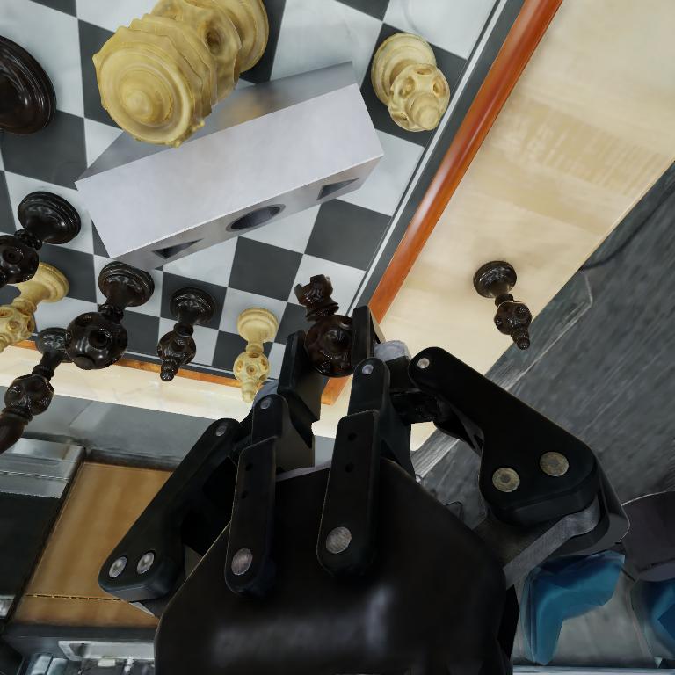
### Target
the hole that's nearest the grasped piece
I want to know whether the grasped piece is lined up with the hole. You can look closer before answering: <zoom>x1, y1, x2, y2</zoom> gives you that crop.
<zoom>80, 130, 380, 430</zoom>
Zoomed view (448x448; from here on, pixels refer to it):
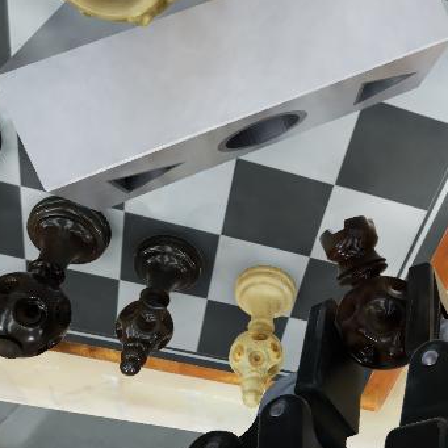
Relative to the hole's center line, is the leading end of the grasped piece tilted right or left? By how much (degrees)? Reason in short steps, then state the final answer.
Leading end at [345, 227]
30 mm back along its center line: [383, 322]
If it were straight, that would be at [385, 322]
The difference has a component of 2.3 px left
At about 3.46 px/mm, that's 2.3 / 3.46 = 0.7 mm
Its rear end leans asin(0.7 / 30) = 1° that way, so its leading end points right
Final answer: 1° right
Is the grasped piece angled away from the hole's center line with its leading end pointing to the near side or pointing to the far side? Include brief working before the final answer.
If it were straight, the grasped piece would be seen about 88° from end-on
It's seen about 73° from end-on
Its rear end leans 88 - 73 = 15° to the near side, so its leading end points to the far side
Final answer: far side
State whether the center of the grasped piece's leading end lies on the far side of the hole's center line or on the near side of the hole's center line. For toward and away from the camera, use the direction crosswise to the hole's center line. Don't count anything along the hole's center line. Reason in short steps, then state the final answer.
Leading end at [345, 227], hole at [262, 131]
Gap along the axis ≈ 33.1 mm
Pushed straight in, it lands at [299, 119]
Its miss has a component of 2.1 px to the far side
Scale that way ≈ 0.82 px/mm
Offset = 2.1 / 0.82 = 2.6 mm
Final answer: far side
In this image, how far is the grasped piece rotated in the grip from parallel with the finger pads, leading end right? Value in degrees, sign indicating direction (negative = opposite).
-4
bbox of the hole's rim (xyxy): [225, 114, 299, 148]
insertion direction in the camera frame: [-0.39, -0.92, -0.11]
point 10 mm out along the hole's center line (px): [277, 165]
